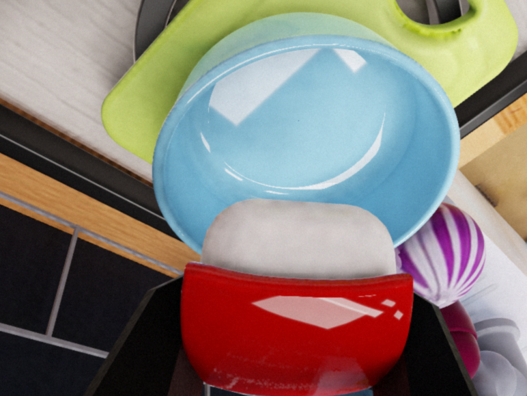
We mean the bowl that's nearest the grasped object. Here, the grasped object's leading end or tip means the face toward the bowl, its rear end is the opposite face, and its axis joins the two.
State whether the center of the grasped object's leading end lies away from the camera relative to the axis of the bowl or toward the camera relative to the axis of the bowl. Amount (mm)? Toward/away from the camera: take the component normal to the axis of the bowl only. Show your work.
Leading end at [297, 253], bowl at [314, 187]
Gap along the axis ≈ 21.3 mm
Pushed straight in, it lands at [286, 188]
Its miss has a component of 4.8 px toward the camera
Scale that way ≈ 2.94 px/mm
Offset = 4.8 / 2.94 = 1.6 mm
Final answer: toward, 1.6 mm
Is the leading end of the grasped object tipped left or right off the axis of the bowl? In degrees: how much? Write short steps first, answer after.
Leading end at [297, 253]
20 mm back along its center line: [293, 345]
If it were straight, that would be at [312, 333]
The difference has a component of 22.2 px left
At about 5.23 px/mm, that's 22.2 / 5.23 = 4.2 mm
Its rear end leans asin(4.2 / 20) = 12° that way, so its leading end points right
Final answer: right, 12°
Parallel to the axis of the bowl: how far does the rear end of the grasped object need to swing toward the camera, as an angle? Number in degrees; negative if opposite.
13
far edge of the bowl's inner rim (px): [329, 272]
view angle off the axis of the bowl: 43°
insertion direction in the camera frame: [-0.19, -0.71, 0.68]
